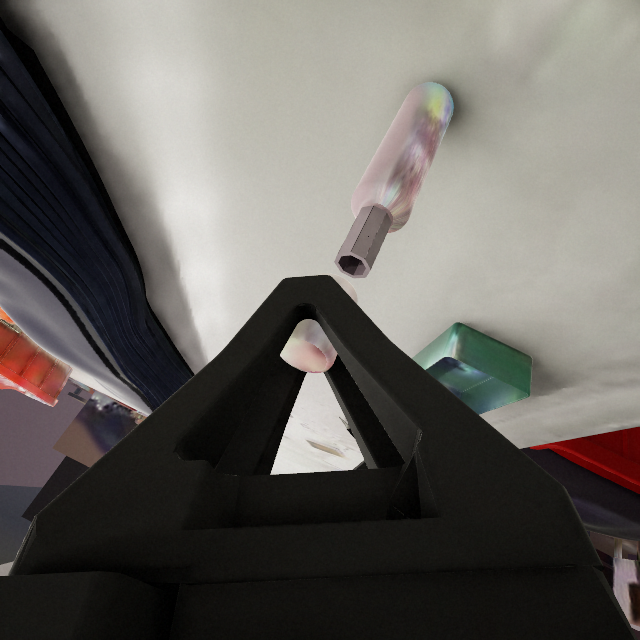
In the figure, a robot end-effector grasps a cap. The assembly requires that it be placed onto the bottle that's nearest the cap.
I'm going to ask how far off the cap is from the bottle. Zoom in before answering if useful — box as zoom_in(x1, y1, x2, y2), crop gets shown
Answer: zoom_in(280, 230, 460, 410)
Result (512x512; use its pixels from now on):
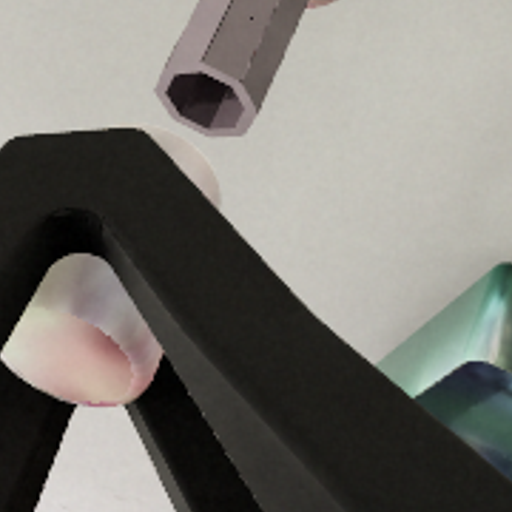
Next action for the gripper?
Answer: Swing the cap's rear end 12 degrees away from the camera, pivoting on its leading end. Shift the cap 1.7 mm right. Then push it straight on.
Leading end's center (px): (150,178)
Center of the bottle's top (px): (205,101)
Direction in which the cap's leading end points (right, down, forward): [0.33, -0.69, 0.64]
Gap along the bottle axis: 12.6 mm
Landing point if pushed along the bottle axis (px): (191,95)
